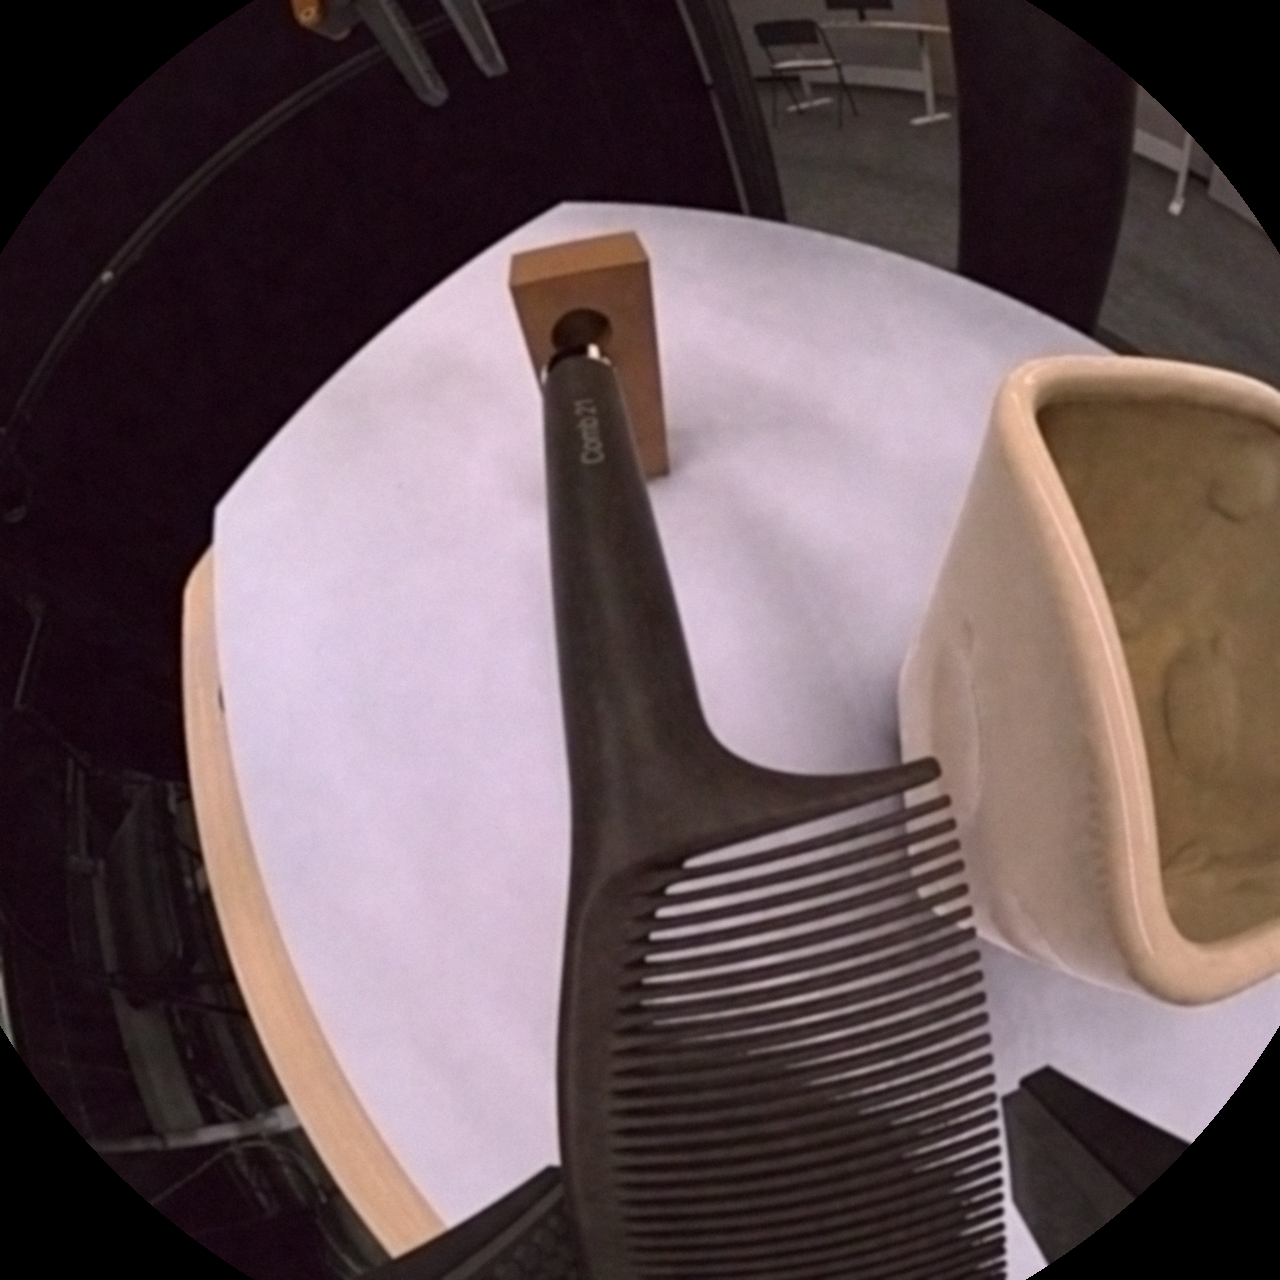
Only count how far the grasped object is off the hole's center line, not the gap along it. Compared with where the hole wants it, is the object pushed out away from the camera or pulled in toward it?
Pulled in
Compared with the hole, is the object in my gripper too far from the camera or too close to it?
It's too close to the camera.
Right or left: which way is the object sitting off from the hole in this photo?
left
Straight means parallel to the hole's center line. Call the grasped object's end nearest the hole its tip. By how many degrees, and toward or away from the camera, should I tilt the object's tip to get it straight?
5 degrees, toward the camera.
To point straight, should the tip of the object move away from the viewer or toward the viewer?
toward
